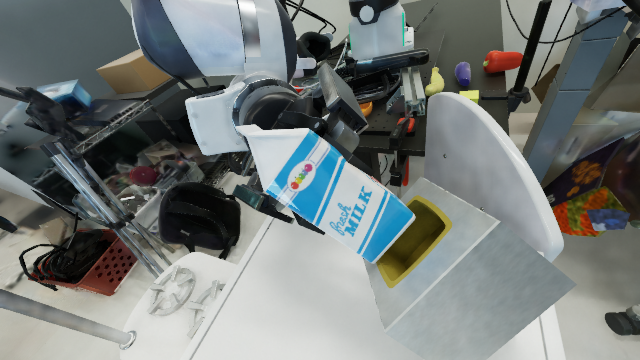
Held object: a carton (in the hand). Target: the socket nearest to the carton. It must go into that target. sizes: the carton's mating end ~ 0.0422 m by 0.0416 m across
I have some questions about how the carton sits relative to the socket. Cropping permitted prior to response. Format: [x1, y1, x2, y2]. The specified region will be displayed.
[170, 0, 530, 360]
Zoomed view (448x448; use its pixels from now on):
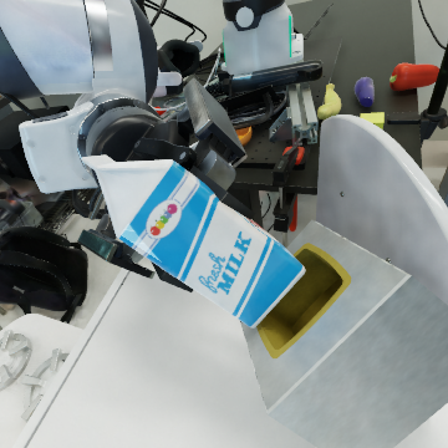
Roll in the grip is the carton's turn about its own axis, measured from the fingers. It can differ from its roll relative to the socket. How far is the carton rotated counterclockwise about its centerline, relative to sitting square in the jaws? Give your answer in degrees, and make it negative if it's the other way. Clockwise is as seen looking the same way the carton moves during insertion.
-1
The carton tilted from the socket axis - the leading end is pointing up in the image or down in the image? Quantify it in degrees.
0°
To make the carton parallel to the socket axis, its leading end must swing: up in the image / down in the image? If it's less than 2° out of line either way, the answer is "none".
none
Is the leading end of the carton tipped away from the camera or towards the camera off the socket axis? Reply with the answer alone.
away
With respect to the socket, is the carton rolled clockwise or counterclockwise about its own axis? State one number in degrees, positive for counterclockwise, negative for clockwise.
2
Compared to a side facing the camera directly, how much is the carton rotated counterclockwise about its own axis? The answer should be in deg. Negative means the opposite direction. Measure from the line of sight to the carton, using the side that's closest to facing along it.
-10
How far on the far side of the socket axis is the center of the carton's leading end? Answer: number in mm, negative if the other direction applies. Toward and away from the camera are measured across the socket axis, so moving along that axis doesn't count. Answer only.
19.9
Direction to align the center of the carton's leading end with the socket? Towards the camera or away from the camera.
towards
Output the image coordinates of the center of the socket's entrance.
(292, 293)
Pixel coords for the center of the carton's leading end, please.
(267, 283)
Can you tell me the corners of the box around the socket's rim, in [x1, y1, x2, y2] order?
[252, 244, 350, 357]
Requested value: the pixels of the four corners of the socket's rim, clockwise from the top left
(305, 244), (350, 280), (274, 357), (252, 303)
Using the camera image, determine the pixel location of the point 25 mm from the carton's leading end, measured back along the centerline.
(231, 256)
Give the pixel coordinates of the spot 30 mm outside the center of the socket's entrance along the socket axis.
(241, 256)
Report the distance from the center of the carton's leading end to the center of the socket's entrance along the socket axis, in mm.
2.4 mm
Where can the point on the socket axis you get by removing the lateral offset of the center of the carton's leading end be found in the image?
(288, 290)
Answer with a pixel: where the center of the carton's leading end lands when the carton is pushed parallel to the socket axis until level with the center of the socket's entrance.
(271, 285)
